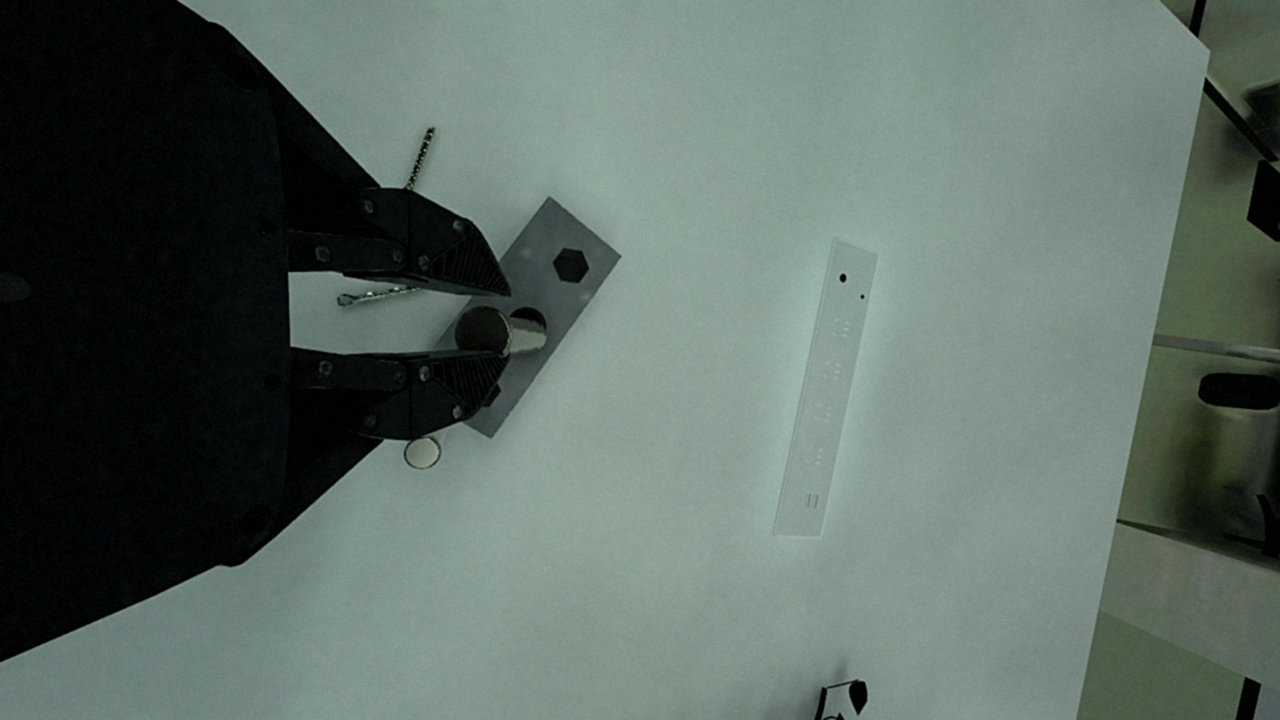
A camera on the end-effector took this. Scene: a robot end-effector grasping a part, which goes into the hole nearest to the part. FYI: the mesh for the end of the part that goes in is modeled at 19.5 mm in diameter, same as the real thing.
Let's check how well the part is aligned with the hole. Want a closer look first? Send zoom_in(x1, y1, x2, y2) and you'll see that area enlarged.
zoom_in(470, 230, 640, 400)
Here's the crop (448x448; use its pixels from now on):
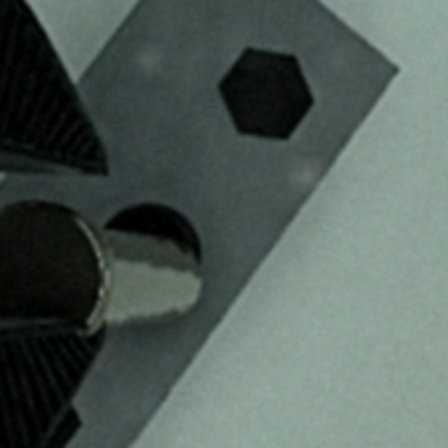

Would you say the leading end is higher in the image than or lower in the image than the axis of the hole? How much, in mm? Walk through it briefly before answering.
Leading end at x=160, y=278, hole at x=150, y=253
Gap along the axis ≈ 9.1 mm
Pushed straight in, it lands at x=157, y=278
Its miss has a component of 24.7 px down in the image
Scale that way ≈ 4.21 px/mm
Offset = 24.7 / 4.21 = 5.9 mm
Answer: 5.9 mm lower

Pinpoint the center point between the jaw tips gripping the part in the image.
x=40, y=277

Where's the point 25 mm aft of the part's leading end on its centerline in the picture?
x=119, y=278

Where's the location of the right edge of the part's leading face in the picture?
x=201, y=278

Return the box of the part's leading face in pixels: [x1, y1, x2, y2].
[118, 236, 201, 321]

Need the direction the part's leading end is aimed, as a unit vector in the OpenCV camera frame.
[0.07, -0.06, 1.00]

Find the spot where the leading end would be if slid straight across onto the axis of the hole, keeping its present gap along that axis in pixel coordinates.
x=153, y=253
